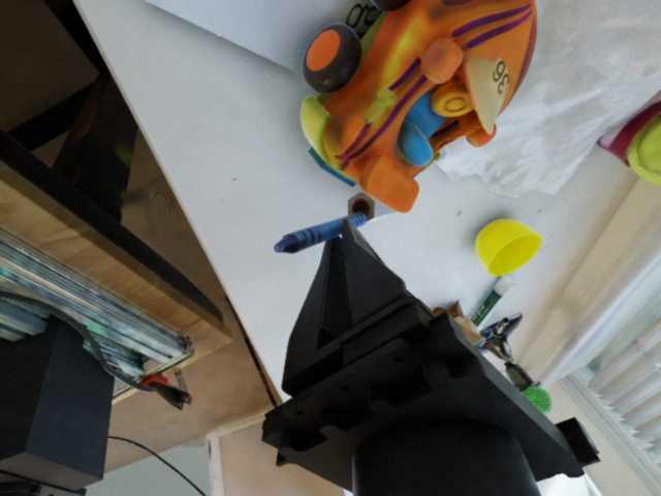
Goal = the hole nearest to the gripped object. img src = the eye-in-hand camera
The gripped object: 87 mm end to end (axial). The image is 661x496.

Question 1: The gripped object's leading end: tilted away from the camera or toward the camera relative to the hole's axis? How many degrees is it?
away, 1 degree
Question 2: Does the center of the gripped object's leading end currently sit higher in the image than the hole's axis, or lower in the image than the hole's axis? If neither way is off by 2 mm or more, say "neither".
lower
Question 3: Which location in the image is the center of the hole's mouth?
(360,208)
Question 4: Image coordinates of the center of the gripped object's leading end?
(360,219)
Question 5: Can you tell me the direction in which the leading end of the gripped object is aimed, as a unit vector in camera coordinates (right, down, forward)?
[0.45, -0.20, 0.87]
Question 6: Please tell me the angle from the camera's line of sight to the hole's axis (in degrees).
24 degrees
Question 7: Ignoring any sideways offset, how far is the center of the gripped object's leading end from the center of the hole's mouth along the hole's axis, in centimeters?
0.21 cm
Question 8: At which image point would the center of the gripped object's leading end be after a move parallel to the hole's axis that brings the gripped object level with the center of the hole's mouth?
(361,219)
